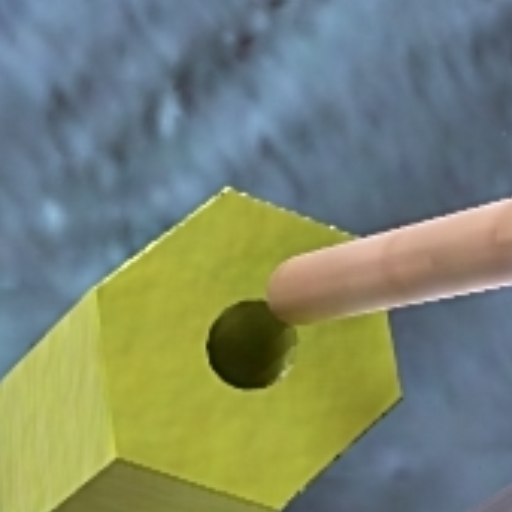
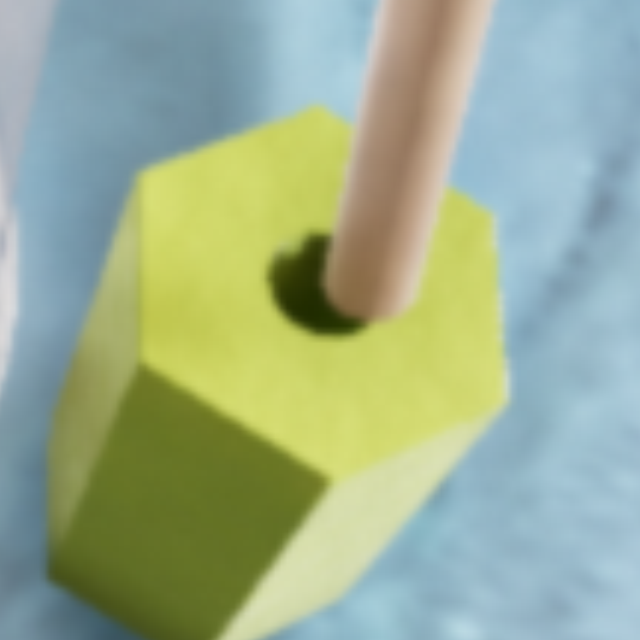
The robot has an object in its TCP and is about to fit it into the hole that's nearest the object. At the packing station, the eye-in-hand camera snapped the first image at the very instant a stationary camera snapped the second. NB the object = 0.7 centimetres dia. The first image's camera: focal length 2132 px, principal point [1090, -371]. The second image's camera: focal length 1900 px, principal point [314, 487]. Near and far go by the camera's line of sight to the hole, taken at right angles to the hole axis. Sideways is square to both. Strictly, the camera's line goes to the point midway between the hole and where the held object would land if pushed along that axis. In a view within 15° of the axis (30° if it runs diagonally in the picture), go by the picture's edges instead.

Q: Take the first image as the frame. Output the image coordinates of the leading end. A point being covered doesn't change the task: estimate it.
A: [299, 291]

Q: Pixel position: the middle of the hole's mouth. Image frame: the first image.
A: [252, 344]

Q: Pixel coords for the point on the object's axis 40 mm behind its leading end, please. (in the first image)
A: [439, 258]

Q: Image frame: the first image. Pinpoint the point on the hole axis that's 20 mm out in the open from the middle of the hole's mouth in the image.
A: [321, 288]

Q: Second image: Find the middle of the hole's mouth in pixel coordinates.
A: [325, 284]

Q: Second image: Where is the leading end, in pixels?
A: [368, 289]

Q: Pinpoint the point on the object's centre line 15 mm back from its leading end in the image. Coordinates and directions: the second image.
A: [400, 153]

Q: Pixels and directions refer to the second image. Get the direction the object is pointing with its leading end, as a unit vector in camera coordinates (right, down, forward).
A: [-0.12, 0.53, 0.84]

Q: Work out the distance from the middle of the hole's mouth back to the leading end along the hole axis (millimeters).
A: 6.9 mm

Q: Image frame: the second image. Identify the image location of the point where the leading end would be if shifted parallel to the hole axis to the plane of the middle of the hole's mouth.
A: [342, 331]

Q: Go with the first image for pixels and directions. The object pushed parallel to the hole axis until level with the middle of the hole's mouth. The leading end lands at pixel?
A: [276, 309]

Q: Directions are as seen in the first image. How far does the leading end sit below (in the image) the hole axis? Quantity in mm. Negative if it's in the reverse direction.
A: -3.9

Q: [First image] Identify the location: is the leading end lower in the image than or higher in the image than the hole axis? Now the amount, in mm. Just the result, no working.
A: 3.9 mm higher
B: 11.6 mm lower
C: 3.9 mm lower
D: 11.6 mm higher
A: A

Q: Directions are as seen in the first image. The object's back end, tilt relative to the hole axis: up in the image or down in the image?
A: Down

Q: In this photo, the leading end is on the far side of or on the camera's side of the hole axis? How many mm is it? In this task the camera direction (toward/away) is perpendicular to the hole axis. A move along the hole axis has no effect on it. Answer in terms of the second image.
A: Camera's side, 3.0 mm

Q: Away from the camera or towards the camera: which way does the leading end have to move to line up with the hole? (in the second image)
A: Away
